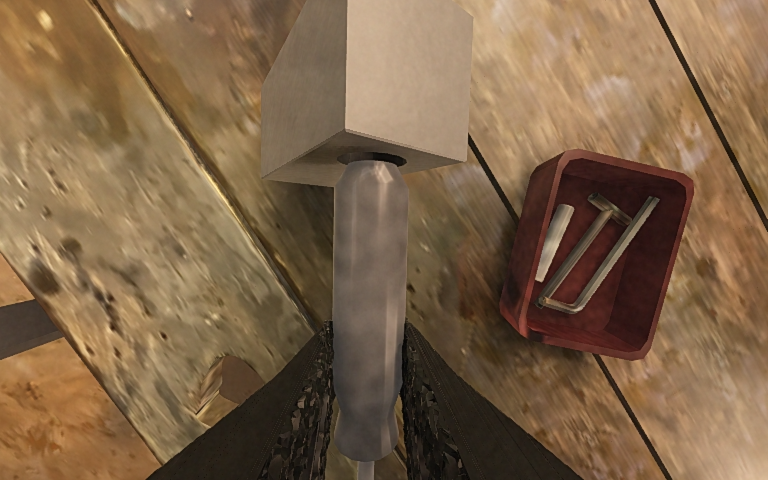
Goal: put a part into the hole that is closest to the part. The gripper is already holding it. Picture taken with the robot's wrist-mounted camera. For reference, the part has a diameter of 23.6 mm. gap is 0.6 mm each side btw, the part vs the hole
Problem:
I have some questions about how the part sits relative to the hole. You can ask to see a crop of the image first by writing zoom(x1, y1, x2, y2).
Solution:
zoom(160, 0, 560, 400)
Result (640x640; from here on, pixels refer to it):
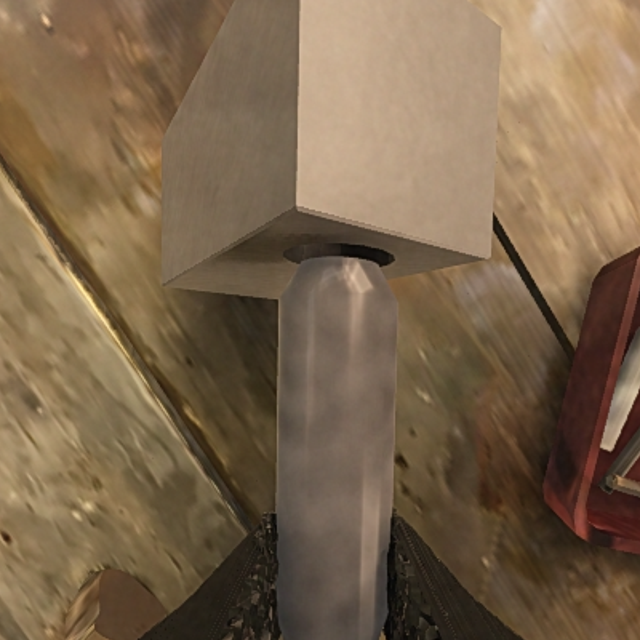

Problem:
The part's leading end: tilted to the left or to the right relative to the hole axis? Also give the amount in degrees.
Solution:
0°
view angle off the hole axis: 77°
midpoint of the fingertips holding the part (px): (333, 534)

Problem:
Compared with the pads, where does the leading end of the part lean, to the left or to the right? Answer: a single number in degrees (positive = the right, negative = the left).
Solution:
0
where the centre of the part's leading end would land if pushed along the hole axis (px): (340, 245)
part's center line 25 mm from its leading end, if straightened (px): (336, 386)
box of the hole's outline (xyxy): [282, 243, 394, 269]

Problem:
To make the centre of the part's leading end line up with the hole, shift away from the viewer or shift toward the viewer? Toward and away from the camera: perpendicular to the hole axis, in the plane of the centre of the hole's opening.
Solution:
away
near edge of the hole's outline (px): (339, 243)

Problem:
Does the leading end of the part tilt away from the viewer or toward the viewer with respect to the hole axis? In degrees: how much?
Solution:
0°
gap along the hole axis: 3.0 mm
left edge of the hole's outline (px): (282, 256)
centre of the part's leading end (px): (339, 261)
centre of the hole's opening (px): (339, 258)
